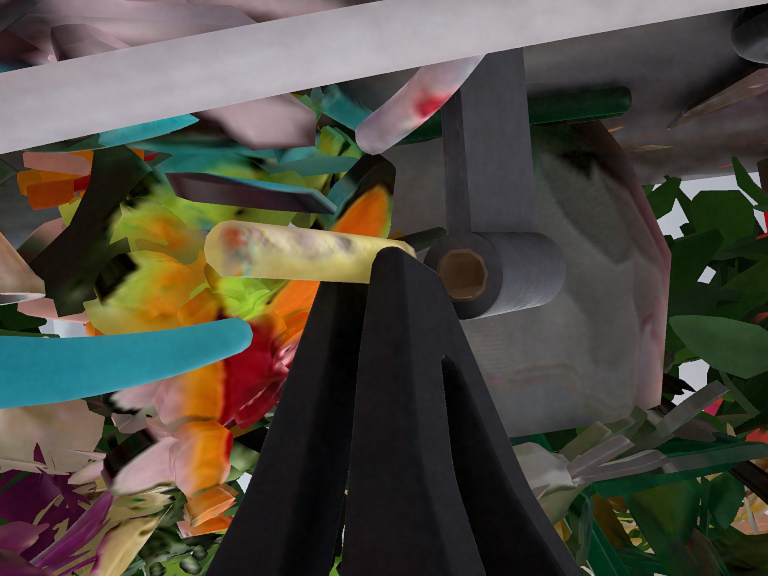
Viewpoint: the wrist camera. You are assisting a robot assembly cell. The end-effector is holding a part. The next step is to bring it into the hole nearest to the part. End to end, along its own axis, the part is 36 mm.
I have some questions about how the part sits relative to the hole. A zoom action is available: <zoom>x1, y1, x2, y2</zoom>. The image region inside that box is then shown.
<zoom>290, 130, 560, 400</zoom>
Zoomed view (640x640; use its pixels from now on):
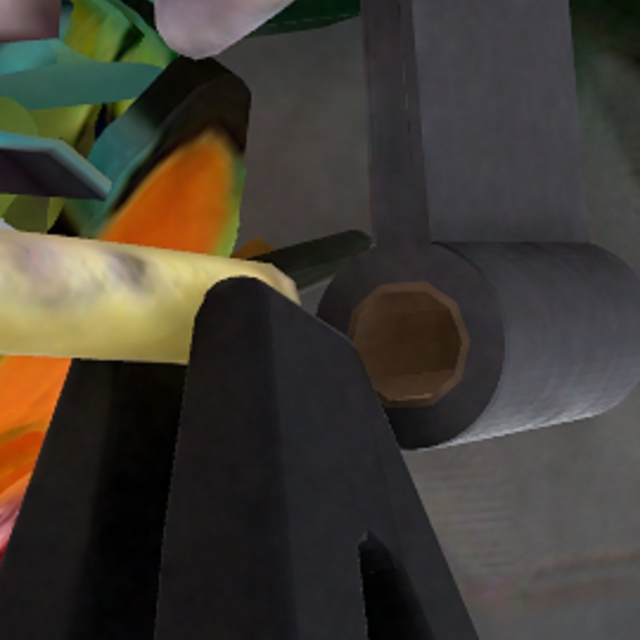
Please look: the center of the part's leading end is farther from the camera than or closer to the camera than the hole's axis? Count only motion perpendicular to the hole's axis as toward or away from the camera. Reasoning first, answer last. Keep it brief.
Leading end at (276, 317), hole at (406, 344)
Gap along the axis ≈ 12.7 mm
Pushed straight in, it lands at (366, 312)
Its miss has a component of 36.8 px farther from the camera
Scale that way ≈ 13.95 px/mm
Offset = 36.8 / 13.95 = 2.6 mm
Answer: farther
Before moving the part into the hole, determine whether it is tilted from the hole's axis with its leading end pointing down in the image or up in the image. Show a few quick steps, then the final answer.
Leading end at (276, 317)
20 mm back along its center line: (55, 298)
If it were straight, that would be at (96, 328)
The difference has a component of 33.0 px up in the image
At about 19.18 px/mm, that's 33.0 / 19.18 = 1.7 mm
Its tail end leans asin(1.7 / 20) = 5° that way, so its leading end points down in the image
Answer: down
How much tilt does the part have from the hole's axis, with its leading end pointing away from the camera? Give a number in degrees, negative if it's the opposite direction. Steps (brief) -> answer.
If it were straight, the part would be seen about 28° from end-on
It's seen about 36° from end-on
Its tail end leans 36 - 28 = 8° farther from the camera, so its leading end points closer to the camera
Answer: -8
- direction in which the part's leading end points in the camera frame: [0.60, 0.03, 0.80]
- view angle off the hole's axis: 24 degrees
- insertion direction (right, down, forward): [0.49, -0.05, 0.87]
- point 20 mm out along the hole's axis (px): (260, 358)
